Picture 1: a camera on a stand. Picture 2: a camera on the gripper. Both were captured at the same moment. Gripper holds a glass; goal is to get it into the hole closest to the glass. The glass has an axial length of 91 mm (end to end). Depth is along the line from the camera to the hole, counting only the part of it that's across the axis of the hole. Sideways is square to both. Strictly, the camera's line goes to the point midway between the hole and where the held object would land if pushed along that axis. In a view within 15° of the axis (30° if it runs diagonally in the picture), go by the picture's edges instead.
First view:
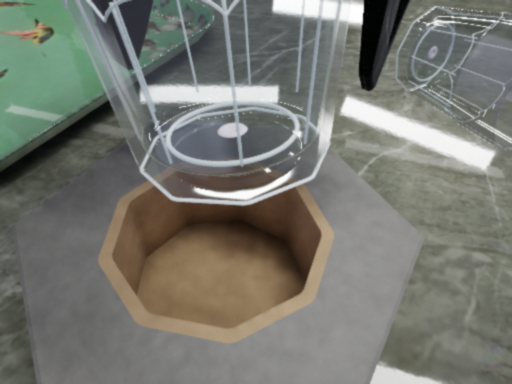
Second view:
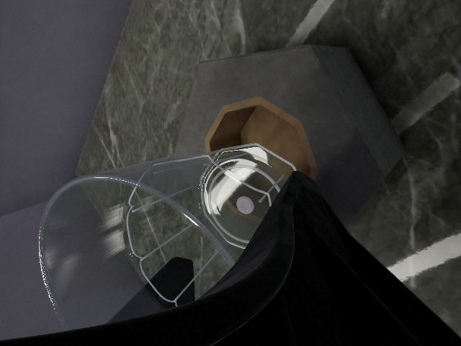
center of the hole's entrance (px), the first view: (218, 230)
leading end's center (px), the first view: (235, 150)
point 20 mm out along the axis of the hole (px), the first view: (215, 191)
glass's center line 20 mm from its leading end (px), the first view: (228, 95)
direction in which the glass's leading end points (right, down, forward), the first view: [0.08, 0.81, 0.59]
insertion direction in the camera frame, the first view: [-0.02, 0.70, 0.71]
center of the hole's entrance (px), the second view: (254, 164)
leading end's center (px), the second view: (250, 199)
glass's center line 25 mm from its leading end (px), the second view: (230, 218)
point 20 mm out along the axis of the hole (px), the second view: (234, 173)
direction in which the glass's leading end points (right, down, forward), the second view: [0.43, -0.28, 0.86]
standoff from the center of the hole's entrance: 22.9 mm
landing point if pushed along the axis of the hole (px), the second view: (271, 186)
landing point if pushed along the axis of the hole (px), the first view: (236, 197)
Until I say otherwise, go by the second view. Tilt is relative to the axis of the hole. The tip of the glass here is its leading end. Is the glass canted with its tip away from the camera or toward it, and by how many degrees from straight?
Tip away from the camera, 10°
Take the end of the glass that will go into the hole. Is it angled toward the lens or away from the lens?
Away from the lens
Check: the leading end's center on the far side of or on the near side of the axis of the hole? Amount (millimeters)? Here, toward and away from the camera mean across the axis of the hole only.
3.6 mm to the near side
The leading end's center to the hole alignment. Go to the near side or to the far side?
far side
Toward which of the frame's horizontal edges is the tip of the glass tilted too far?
Toward the top edge
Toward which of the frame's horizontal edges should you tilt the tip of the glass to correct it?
Toward the bottom edge
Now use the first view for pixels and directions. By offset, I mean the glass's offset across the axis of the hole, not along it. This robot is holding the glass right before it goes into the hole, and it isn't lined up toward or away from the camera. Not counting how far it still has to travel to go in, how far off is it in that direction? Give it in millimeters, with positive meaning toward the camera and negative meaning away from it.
-16.0 mm
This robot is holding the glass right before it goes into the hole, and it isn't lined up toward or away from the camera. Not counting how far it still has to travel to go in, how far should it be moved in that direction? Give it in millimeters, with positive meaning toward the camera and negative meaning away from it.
+16.0 mm
